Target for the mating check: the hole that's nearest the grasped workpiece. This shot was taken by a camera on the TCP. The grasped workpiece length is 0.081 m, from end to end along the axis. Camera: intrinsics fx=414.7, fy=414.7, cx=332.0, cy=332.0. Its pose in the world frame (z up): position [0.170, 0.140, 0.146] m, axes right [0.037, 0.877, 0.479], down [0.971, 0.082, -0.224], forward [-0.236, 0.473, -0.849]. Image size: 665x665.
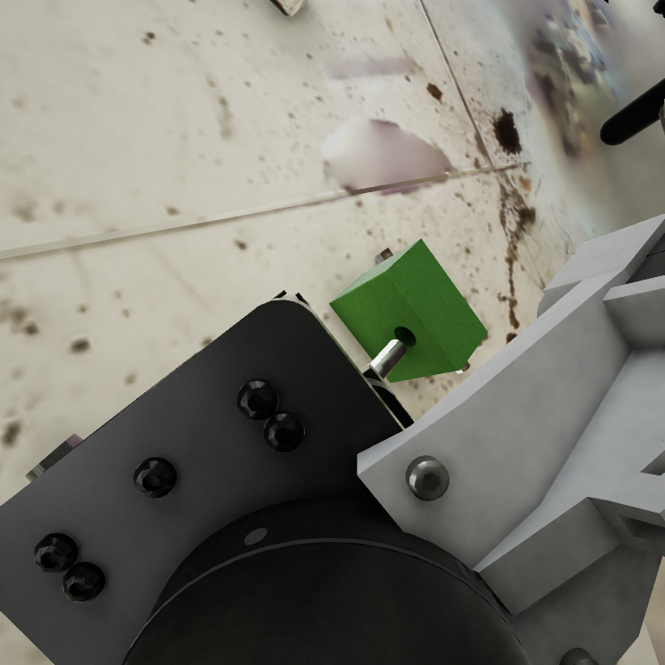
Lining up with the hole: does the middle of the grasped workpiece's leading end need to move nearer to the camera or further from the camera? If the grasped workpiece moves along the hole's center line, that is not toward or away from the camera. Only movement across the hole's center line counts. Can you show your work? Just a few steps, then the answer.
Leading end at (398, 347), hole at (405, 336)
Gap along the axis ≈ 1.5 mm
Pushed straight in, it lands at (400, 345)
Its miss has a component of 9.9 px further from the camera
Scale that way ≈ 1.28 px/mm
Offset = 9.9 / 1.28 = 7.7 mm
Final answer: nearer

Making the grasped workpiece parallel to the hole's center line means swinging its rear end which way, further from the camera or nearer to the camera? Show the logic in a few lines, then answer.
If it were straight, the grasped workpiece would be seen about 55° from end-on
It's seen about 51° from end-on
Its rear end leans 55 - 51 = 4° nearer to the camera, so its leading end points further from the camera
Final answer: further

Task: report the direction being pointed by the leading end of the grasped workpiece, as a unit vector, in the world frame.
[-0.66, 0.75, -0.07]

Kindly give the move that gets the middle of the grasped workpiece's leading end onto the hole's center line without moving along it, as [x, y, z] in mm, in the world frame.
[-2.5, -2.3, 6.9]

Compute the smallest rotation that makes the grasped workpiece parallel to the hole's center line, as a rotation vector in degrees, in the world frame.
[3, 3, 1]
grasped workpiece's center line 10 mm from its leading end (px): (387, 360)
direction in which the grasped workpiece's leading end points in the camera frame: [0.60, -0.56, 0.57]
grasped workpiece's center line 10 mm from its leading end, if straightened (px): (386, 360)
